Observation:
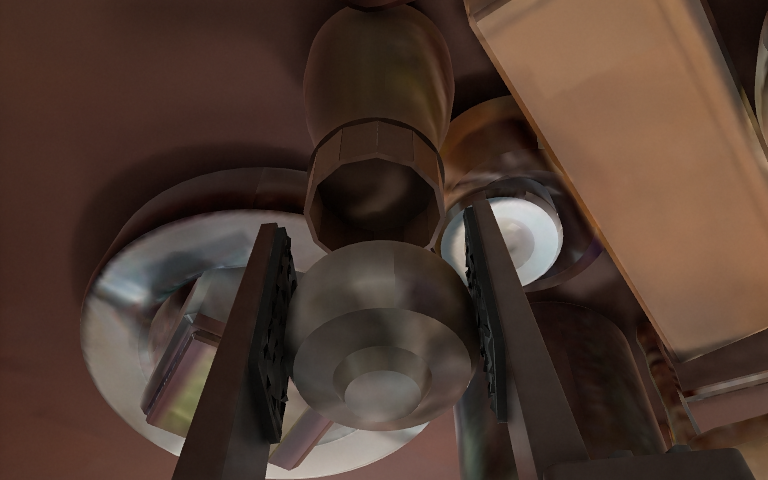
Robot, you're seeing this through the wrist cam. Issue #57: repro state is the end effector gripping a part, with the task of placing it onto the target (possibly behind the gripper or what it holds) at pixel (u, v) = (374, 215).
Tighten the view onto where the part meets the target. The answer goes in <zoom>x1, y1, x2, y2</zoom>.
<zoom>130, 30, 580, 480</zoom>
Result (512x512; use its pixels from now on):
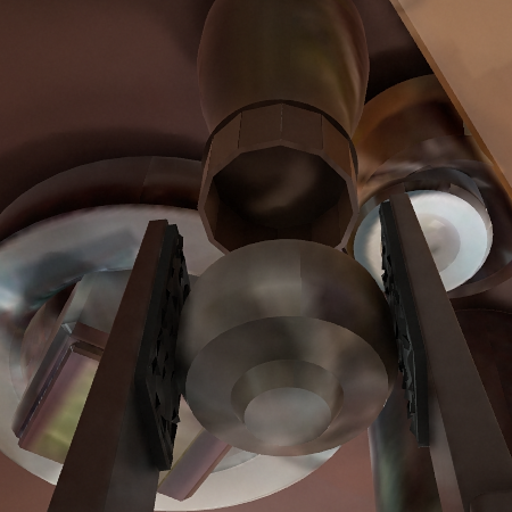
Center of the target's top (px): [278, 210]
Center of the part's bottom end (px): [285, 318]
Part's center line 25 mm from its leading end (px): [287, 412]
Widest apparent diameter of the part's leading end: 202 px
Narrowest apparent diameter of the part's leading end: 150 px
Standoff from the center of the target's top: 30 mm
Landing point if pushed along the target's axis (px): [287, 233]
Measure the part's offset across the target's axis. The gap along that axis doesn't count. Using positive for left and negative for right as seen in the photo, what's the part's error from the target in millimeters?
-2 mm
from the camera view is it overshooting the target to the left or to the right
to the right
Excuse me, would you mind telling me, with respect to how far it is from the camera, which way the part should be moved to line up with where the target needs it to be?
Nearer the camera
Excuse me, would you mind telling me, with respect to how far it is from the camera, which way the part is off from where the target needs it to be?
Too far from the camera
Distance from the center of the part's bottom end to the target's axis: 7 mm
